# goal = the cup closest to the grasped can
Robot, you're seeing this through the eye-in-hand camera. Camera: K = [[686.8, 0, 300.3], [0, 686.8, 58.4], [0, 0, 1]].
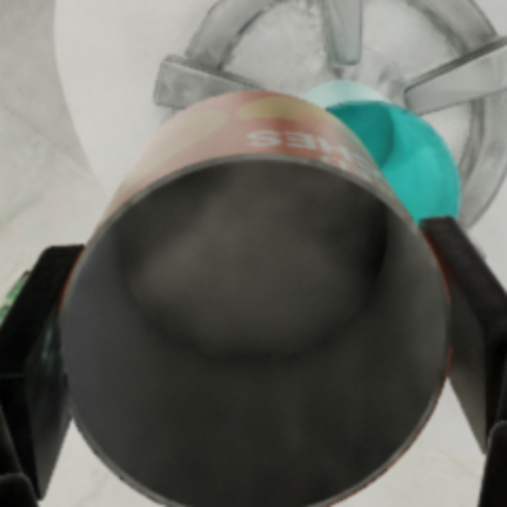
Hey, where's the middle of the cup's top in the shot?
[364, 197]
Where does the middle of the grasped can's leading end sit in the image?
[254, 221]
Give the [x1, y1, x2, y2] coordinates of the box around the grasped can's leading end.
[119, 90, 385, 345]
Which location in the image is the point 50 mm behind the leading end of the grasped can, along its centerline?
[258, 329]
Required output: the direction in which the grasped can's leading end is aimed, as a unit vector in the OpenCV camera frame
[-0.08, -0.14, 0.99]
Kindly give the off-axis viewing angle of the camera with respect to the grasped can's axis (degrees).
21°
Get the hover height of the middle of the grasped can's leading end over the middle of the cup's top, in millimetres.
3.4 mm
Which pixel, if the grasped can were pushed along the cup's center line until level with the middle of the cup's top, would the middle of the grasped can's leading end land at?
[254, 216]
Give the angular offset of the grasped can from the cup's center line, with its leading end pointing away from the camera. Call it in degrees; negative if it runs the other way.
-1
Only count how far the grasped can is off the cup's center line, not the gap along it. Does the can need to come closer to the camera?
Yes.
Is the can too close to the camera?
No.
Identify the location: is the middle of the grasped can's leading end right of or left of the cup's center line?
Left
